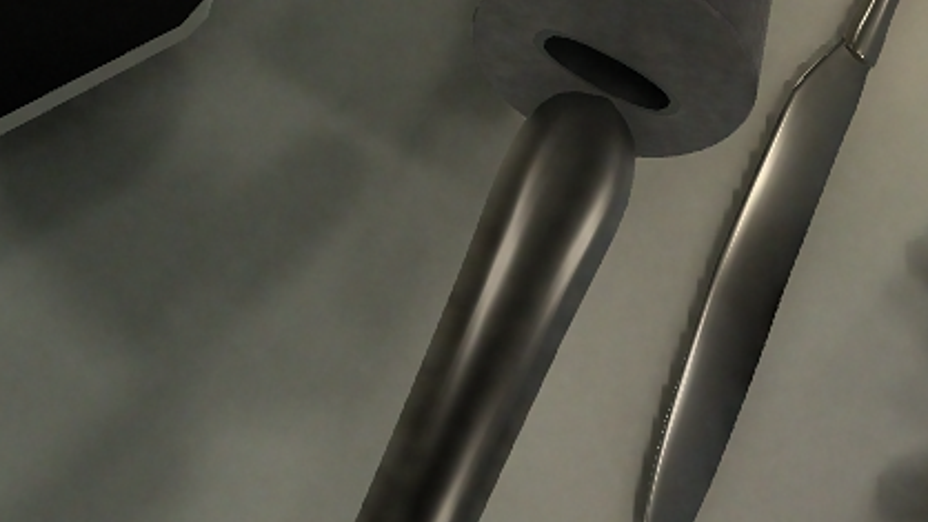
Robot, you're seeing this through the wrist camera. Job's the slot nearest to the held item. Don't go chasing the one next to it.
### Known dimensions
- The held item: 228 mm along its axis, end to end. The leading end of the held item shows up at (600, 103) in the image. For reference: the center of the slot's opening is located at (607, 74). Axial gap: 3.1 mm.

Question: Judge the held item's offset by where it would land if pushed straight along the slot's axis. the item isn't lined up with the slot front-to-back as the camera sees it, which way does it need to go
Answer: forward, toward the camera
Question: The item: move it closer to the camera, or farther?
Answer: Closer
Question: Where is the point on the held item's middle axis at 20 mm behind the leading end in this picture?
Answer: (546, 230)
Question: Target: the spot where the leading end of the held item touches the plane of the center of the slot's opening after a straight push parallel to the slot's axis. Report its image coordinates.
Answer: (605, 86)
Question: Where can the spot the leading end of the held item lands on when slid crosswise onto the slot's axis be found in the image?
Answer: (601, 91)
